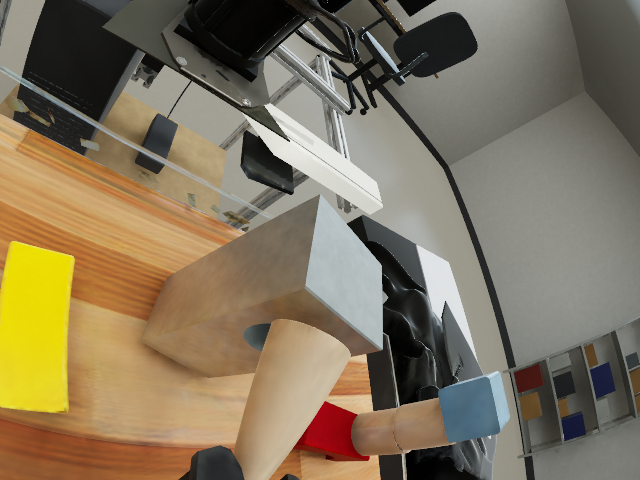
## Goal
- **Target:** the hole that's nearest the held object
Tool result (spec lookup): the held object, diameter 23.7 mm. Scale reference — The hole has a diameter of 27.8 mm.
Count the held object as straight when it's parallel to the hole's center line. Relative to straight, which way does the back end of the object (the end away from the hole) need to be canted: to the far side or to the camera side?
Camera side
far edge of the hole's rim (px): x=281, y=357
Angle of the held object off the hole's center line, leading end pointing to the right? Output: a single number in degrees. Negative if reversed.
15
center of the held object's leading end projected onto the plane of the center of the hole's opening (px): x=313, y=315
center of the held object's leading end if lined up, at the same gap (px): x=278, y=365
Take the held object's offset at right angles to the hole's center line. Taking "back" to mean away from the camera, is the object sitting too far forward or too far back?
too far forward
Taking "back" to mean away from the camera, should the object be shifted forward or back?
back
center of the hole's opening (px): x=282, y=343
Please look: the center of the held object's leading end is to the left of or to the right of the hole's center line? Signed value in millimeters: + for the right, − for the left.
8.5
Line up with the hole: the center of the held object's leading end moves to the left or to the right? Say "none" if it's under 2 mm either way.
left
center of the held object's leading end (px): x=310, y=341
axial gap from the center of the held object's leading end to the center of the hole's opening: 8.6 mm
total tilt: 17 degrees
